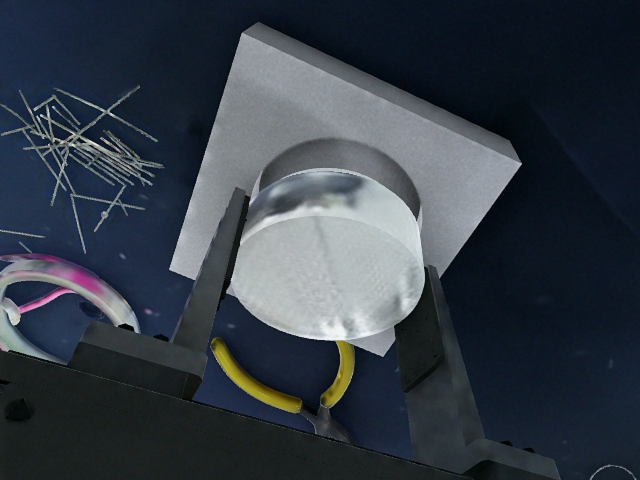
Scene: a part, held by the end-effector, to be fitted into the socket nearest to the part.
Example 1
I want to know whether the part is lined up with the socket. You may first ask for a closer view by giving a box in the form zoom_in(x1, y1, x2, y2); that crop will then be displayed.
zoom_in(190, 20, 530, 360)
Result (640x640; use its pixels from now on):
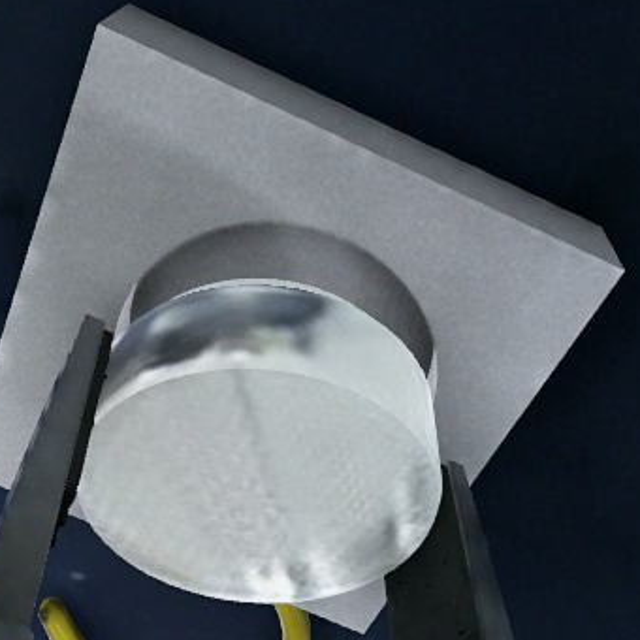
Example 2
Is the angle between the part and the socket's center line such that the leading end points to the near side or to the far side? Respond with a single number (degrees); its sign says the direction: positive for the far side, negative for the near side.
-12
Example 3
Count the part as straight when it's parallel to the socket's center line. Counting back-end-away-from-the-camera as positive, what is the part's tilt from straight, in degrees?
12 degrees
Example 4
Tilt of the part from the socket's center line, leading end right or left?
Left
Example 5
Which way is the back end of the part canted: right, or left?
It's canted right.
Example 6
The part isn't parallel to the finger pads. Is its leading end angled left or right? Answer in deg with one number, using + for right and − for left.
0
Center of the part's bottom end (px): [262, 394]
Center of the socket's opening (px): [271, 376]
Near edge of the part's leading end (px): [289, 281]
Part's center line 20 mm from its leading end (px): [256, 464]
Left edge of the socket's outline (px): [113, 342]
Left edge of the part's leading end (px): [118, 373]
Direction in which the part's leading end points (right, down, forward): [0.07, -0.71, 0.70]
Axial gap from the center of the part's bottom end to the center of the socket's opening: 8 mm
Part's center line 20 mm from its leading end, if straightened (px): [250, 446]
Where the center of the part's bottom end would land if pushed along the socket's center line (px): [266, 376]
